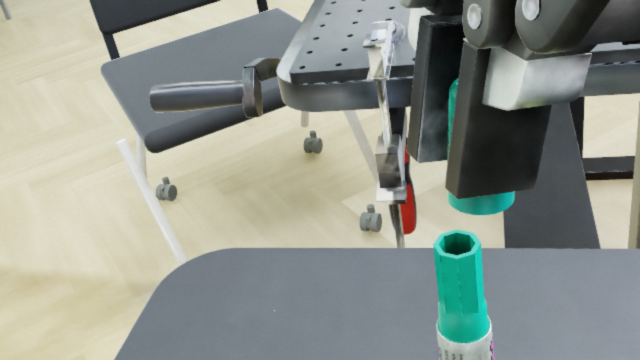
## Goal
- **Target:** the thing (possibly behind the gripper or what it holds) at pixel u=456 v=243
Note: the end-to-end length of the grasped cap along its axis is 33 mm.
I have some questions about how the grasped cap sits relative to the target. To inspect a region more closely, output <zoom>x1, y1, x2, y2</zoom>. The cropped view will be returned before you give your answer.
<zoom>420, 140, 590, 310</zoom>
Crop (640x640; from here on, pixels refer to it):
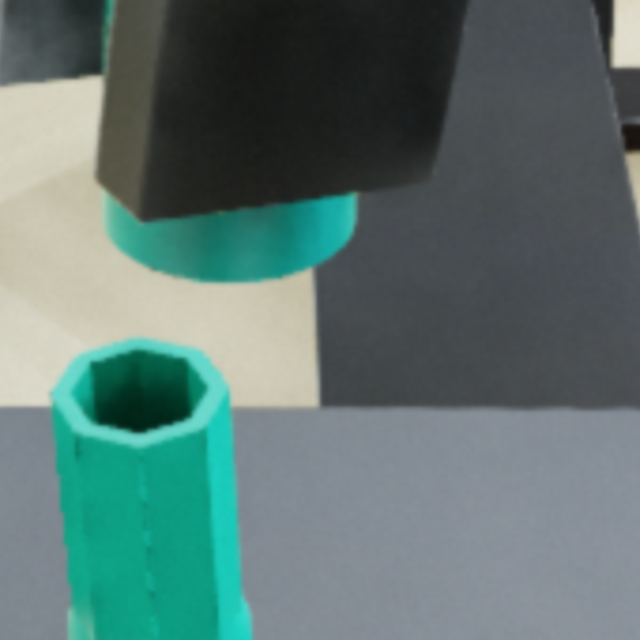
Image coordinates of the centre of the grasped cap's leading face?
[225, 217]
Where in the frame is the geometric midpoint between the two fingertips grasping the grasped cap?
[169, 108]
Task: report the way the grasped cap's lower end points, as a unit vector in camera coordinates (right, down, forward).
[0.11, 0.86, 0.49]
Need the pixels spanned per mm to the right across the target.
13.7
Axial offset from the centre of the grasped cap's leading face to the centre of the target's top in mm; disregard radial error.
17.1 mm
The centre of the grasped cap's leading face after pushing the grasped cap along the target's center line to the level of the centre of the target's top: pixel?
[236, 410]
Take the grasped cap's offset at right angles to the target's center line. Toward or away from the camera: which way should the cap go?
Away from the camera
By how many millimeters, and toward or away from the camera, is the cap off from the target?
2.9 mm toward the camera.
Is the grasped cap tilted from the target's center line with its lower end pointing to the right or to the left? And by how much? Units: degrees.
Left, 3 degrees
